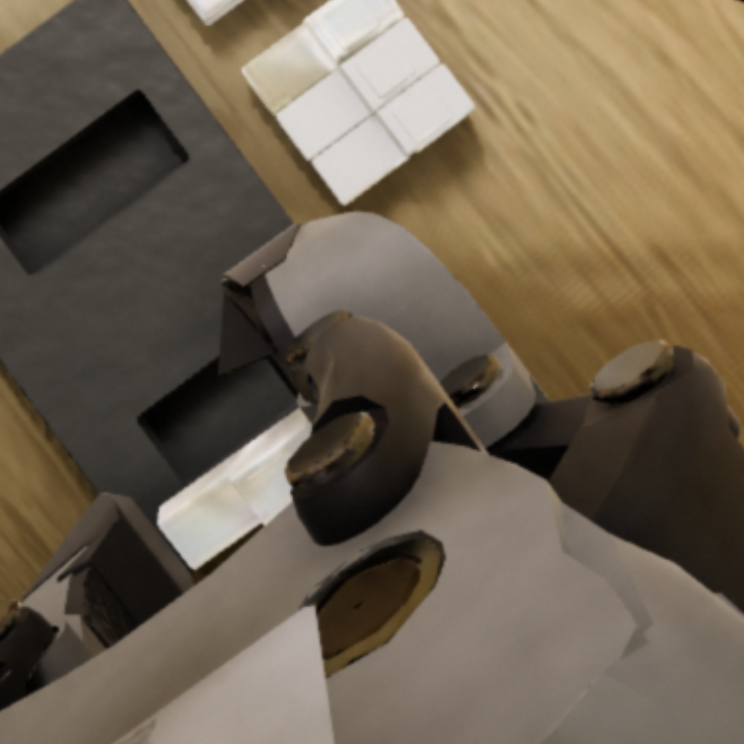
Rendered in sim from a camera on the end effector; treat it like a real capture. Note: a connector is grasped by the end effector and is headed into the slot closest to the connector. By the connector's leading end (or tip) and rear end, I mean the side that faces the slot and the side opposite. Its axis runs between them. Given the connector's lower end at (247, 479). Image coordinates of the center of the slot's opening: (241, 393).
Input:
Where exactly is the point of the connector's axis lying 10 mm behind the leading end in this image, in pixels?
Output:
(249, 507)
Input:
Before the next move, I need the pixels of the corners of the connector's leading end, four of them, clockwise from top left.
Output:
(157, 506), (302, 404), (337, 452), (194, 553)
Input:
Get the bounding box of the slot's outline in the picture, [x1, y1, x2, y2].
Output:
[134, 298, 348, 490]
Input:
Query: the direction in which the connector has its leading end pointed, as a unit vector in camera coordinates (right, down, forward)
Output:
[-0.07, -0.14, 0.99]
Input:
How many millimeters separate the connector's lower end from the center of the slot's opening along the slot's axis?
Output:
Unclear when looking along the axis: roughly 0 to 18 mm. A look from the side would settle it.
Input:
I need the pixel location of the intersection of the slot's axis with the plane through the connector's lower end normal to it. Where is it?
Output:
(240, 399)
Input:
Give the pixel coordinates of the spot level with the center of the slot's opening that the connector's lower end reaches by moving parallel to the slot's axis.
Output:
(248, 471)
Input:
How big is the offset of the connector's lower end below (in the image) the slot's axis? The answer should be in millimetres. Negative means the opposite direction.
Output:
11.5
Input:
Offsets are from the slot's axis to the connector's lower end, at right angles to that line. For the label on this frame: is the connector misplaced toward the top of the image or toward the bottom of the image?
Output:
Bottom
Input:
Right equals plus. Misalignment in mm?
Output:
1.1 mm
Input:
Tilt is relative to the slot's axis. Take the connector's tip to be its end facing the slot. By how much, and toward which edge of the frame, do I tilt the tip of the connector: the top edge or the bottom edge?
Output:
9.7° toward the bottom edge
